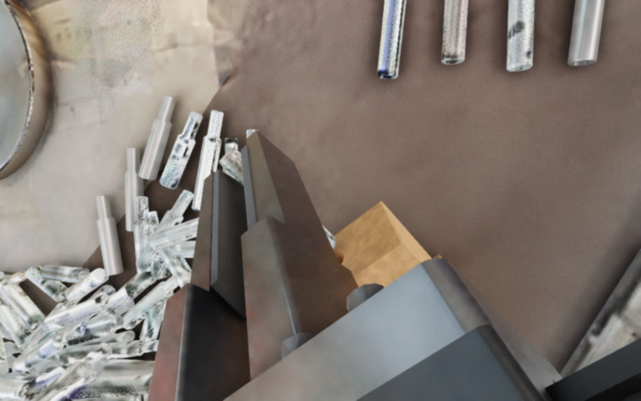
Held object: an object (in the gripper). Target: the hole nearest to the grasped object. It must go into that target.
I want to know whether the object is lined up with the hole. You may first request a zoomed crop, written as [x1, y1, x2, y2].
[280, 220, 380, 320]
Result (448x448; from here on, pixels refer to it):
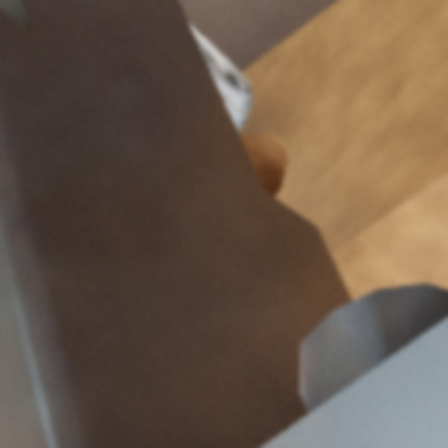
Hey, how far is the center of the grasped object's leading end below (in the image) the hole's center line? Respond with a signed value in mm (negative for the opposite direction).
-2.1
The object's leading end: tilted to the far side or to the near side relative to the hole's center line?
Near side
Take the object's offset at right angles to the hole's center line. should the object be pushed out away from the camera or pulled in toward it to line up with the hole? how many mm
pulled in toward the camera, 5.5 mm
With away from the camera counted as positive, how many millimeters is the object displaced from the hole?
5.5 mm
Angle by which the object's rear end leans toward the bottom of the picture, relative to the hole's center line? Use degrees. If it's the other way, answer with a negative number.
0
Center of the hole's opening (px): [230, 191]
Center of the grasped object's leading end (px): [209, 130]
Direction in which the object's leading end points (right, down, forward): [0.67, 0.67, 0.31]
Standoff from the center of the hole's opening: 1.2 mm
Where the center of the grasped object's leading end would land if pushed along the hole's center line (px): [219, 140]
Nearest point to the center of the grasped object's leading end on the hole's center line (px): [219, 181]
